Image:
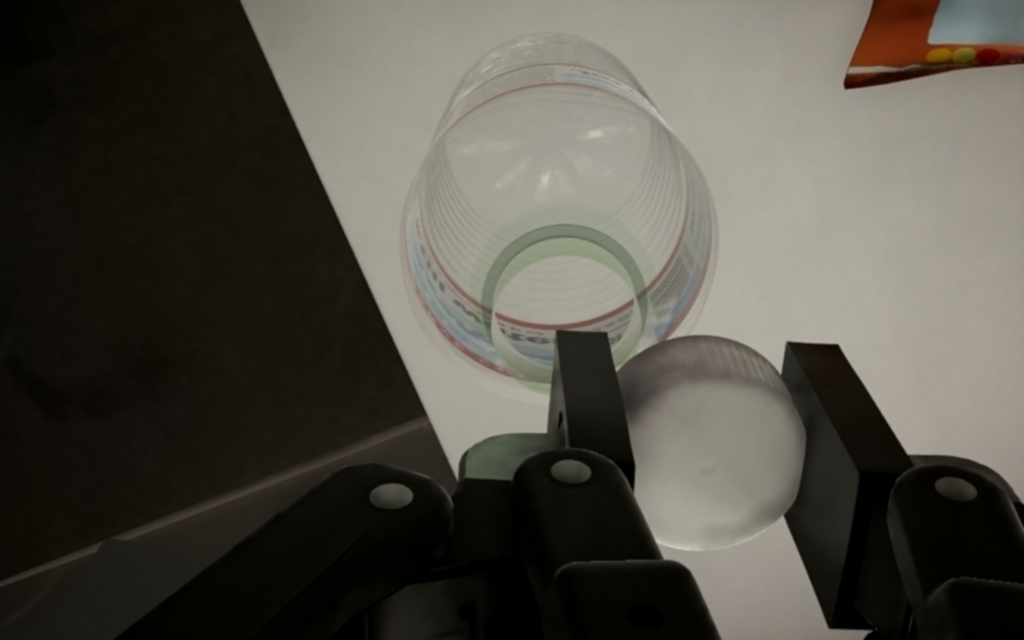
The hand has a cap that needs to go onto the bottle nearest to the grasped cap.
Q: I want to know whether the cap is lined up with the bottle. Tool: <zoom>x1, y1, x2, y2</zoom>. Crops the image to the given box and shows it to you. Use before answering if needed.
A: <zoom>370, 70, 920, 620</zoom>
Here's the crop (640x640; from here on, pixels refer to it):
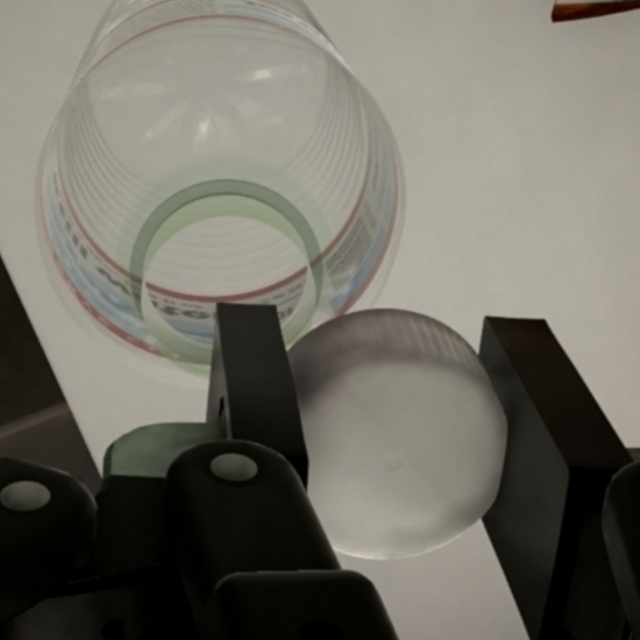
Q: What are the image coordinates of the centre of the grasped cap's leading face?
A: (376, 414)
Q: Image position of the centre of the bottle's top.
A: (226, 276)
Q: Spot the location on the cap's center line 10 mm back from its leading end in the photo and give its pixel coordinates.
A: (390, 457)
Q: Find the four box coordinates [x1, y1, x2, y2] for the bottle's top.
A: [128, 181, 323, 366]
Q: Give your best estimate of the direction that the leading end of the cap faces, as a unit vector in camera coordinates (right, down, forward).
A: [-0.01, -0.39, 0.92]
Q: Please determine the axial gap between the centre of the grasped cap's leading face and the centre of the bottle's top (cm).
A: 4.03 cm
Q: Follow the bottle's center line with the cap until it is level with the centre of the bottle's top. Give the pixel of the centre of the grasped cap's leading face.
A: (341, 302)
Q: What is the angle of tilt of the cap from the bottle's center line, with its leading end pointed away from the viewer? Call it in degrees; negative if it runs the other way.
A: -5
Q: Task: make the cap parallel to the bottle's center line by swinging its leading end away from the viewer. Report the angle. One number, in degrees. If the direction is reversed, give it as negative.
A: +5
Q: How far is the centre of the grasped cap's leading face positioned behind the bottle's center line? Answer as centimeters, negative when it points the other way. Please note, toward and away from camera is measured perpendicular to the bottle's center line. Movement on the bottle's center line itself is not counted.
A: +0.73
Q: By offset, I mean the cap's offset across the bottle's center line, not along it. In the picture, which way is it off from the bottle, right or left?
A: right
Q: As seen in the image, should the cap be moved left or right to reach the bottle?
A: Left
